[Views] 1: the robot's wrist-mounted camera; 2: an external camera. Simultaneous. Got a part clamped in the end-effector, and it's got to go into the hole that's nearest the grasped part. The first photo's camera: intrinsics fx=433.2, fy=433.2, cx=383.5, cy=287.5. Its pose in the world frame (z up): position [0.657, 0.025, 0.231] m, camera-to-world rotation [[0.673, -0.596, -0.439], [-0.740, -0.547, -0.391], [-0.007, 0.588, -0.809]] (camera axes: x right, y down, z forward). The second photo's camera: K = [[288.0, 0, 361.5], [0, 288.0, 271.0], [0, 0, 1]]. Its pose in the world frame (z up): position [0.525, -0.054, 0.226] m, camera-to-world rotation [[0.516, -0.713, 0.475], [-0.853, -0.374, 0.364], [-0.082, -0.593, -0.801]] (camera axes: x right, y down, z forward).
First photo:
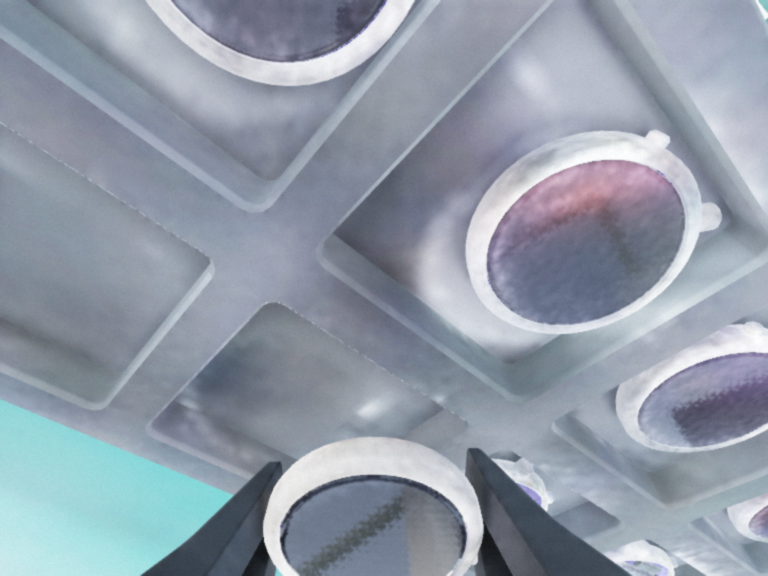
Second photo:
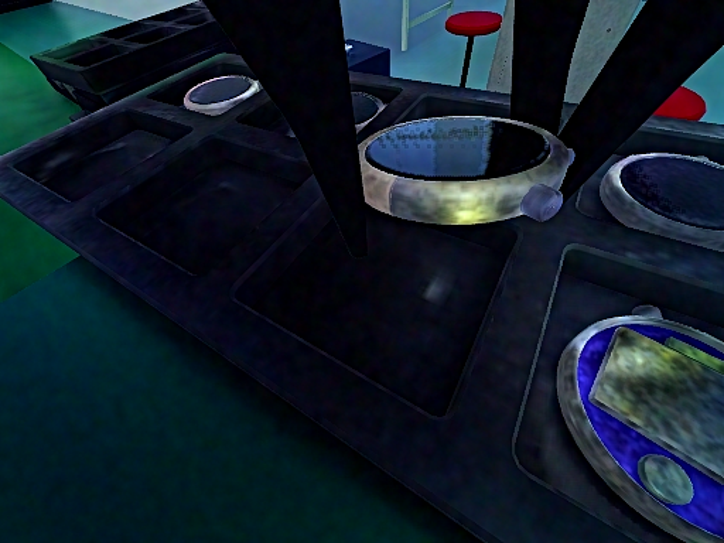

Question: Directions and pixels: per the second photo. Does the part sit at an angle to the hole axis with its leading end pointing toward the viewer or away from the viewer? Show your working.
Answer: If it were straight, the part would be seen about 54° from end-on
It's seen about 66° from end-on
Its tail end leans 66 - 54 = 12° away from the viewer, so its leading end points toward the viewer
Answer: Toward

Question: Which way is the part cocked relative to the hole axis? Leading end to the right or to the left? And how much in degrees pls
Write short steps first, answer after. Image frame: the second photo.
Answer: Leading end at (447, 178)
10 mm back along its center line: (452, 134)
If it were straight, that would be at (455, 138)
The difference has a component of 2.6 px to the left
At about 4.88 px/mm, that's 2.6 / 4.88 = 0.5 mm
Its tail end leans asin(0.5 / 10) = 3° that way, so its leading end points to the right
Answer: Right, 3 degrees

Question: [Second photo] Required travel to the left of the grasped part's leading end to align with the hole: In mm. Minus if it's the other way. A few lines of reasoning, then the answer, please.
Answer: Leading end at (447, 178), hole at (379, 260)
Gap along the axis ≈ 22.1 mm
Pushed straight in, it lands at (436, 241)
Its miss has a component of 54.8 px to the right
Scale that way ≈ 3.44 px/mm
Offset = 54.8 / 3.44 = 15.9 mm
Answer: 15.9

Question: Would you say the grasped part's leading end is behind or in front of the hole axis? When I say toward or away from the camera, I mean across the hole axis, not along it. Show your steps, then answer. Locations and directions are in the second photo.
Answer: The second photo: leading end at (447, 178), hole at (379, 260)
The first photo: leading end at (373, 510), hole at (309, 431)
Let g be the gap along the axis, d the offset away from the second photo's camera, and s the offset to the right in the second photo
s ≈ 15.9 mm
In the second photo it looks 18.4 mm out along the axis: 0.63 g + 0.77 d - 0.12 s = 18.4
In the first photo it looks 14.6 mm out along the axis: 0.82 g - 0.57 d + 0.08 s = 14.6
Solving: g = 22.0 mm, d = 8.3 mm
Answer: Behind
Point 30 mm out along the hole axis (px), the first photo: (287, 553)
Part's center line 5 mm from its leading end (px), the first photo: (373, 531)
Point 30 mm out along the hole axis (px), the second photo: (375, 169)
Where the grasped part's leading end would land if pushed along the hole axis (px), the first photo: (376, 425)

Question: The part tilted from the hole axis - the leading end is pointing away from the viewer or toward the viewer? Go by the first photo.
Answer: Away

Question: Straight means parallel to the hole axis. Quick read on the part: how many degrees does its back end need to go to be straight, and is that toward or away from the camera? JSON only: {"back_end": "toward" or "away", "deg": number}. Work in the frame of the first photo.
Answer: {"back_end": "away", "deg": 12}
